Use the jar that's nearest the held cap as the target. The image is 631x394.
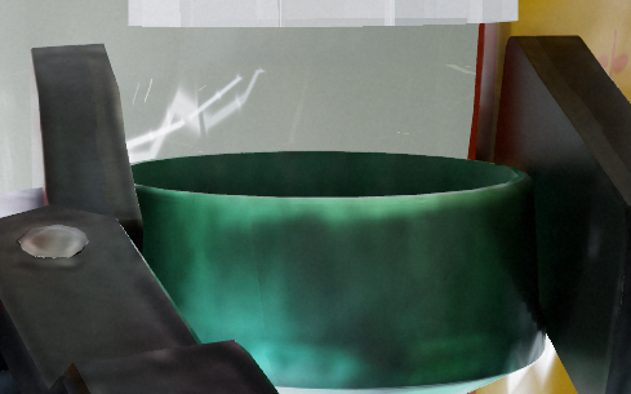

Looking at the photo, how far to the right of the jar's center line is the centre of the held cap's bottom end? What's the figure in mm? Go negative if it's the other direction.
-0.5

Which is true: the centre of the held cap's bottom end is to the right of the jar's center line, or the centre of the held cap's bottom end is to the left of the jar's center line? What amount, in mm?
left, 0.5 mm

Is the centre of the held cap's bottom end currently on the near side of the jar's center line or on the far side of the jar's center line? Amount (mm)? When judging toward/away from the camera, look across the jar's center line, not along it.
Hard to tell from this view: somewhere between 12.0 mm to the near side and 9.0 mm to the far side. A closer look or another angle would help.

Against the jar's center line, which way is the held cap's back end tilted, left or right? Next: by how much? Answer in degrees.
left, 1°

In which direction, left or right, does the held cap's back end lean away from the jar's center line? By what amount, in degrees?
left, 1°

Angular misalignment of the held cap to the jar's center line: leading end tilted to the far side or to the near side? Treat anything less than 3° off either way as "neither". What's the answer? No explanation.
neither
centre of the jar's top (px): (316,24)
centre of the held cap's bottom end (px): (313,171)
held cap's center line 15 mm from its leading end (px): (314,329)
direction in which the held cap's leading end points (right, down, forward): [-0.01, -1.00, -0.07]
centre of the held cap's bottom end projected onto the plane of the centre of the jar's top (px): (311,23)
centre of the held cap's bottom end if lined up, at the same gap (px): (319,173)
